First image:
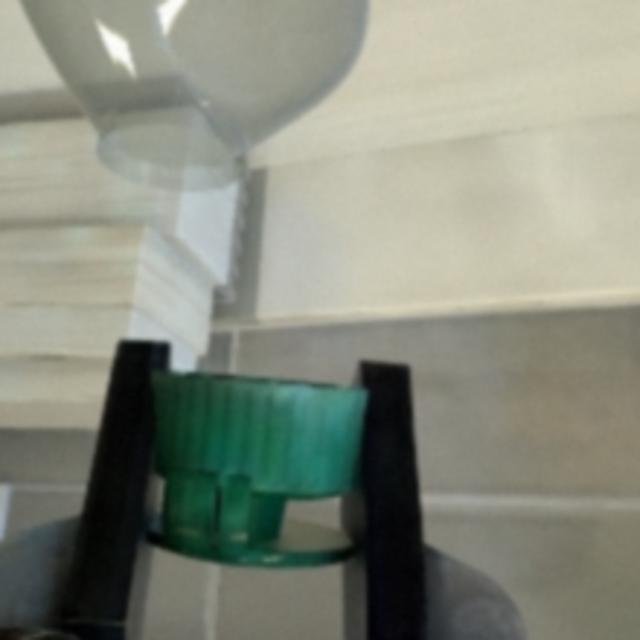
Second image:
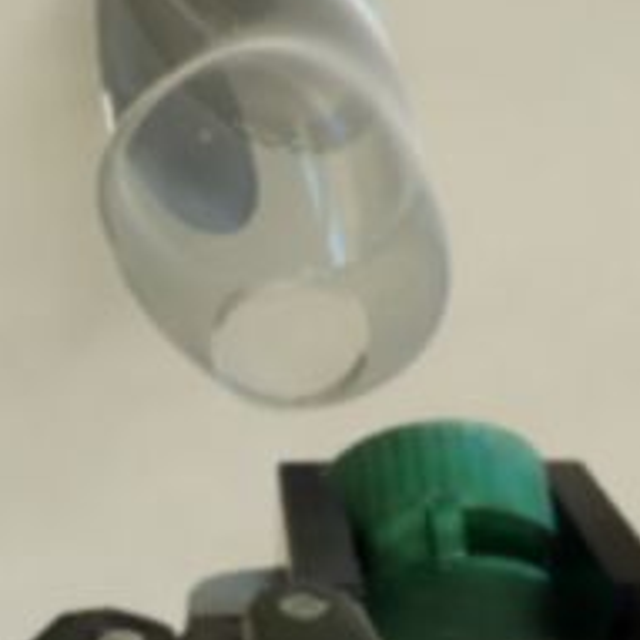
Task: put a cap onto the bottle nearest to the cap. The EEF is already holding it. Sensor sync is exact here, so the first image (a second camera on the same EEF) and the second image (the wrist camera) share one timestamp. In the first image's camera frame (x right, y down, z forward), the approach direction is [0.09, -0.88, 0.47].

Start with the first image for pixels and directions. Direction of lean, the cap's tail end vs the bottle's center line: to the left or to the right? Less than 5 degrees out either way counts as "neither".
neither

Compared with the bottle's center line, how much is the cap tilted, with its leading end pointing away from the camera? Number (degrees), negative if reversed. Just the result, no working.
-14
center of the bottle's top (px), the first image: (174, 135)
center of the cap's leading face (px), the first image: (259, 379)
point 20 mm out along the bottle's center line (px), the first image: (158, 257)
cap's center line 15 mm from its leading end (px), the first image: (250, 496)
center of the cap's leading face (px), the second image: (428, 488)
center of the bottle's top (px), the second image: (288, 336)
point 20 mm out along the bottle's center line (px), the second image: (298, 417)
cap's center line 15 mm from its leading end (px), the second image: (442, 588)
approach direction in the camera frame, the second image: [0.00, -0.67, 0.75]
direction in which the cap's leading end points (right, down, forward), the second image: [-0.01, -0.83, 0.56]
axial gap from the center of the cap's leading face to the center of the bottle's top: 36.1 mm
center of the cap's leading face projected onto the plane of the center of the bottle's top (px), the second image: (393, 332)
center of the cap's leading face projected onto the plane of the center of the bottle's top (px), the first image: (276, 142)

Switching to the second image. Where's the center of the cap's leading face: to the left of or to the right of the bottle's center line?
right

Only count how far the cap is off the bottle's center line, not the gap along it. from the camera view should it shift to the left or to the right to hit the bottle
to the left
